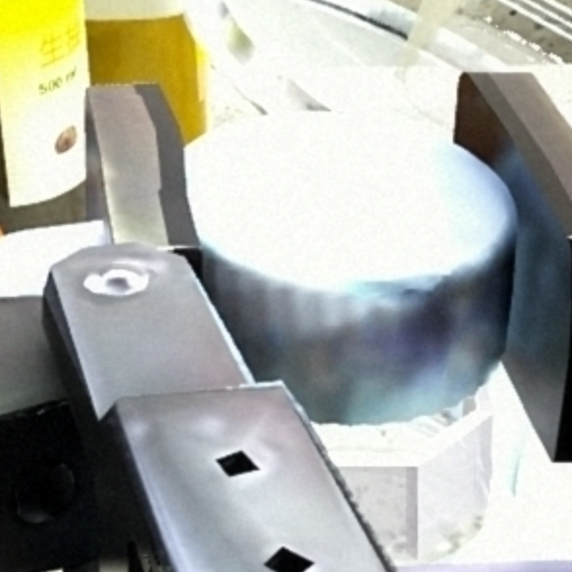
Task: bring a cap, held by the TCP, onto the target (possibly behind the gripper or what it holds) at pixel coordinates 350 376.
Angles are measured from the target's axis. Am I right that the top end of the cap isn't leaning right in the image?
No

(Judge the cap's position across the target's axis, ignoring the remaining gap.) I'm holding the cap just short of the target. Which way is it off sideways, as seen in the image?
Left.

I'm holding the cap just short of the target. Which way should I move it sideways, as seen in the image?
Right.
